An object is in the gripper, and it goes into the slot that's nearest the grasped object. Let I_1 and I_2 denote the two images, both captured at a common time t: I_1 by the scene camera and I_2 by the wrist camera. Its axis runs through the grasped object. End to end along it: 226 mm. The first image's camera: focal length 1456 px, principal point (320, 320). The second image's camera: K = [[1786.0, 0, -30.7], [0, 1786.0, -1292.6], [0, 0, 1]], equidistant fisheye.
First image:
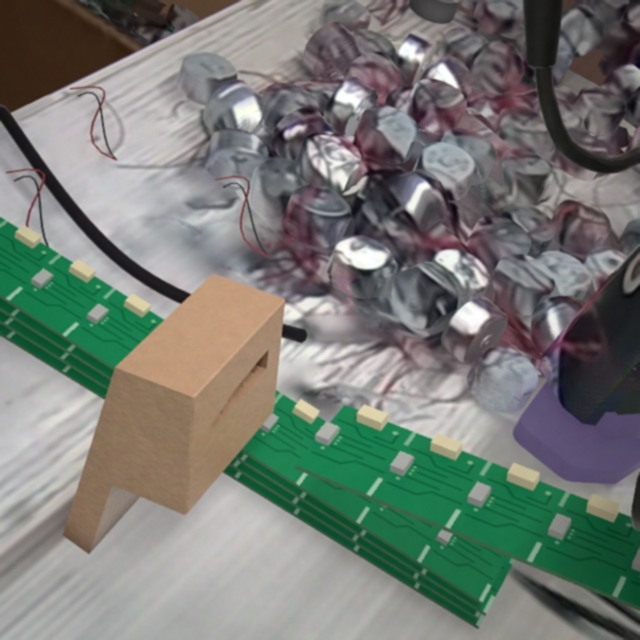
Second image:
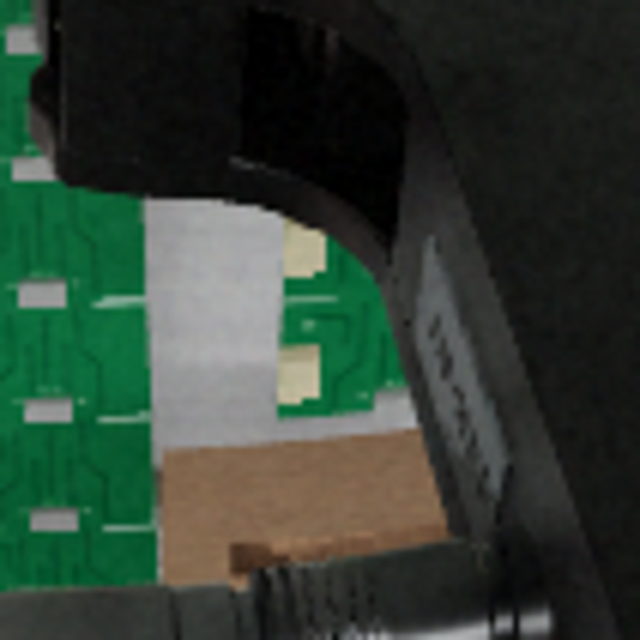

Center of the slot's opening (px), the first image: (240, 389)
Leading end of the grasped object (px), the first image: (320, 432)
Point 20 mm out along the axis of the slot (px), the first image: (303, 413)
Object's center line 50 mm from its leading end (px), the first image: (488, 499)
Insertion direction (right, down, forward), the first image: [-0.90, -0.32, 0.30]
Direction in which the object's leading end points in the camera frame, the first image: [-0.89, -0.32, 0.33]
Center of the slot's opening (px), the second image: (363, 548)
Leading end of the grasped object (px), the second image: (400, 412)
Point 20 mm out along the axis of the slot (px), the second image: (367, 455)
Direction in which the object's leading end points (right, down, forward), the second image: [0.03, 0.98, -0.20]
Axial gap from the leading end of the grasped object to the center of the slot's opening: 27.0 mm
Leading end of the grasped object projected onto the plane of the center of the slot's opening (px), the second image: (394, 541)
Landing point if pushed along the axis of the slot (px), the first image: (233, 399)
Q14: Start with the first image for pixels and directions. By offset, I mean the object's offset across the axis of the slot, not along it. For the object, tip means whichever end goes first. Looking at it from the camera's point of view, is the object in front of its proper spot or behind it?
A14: front
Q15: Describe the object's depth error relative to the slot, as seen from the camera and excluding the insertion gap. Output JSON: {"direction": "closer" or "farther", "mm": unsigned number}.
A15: {"direction": "closer", "mm": 2.5}
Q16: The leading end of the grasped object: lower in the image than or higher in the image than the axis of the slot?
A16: Lower
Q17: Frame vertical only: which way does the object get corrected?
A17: Toward the top
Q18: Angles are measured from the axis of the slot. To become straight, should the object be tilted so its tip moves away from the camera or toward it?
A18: It should be tilted so its tip moves toward the camera.
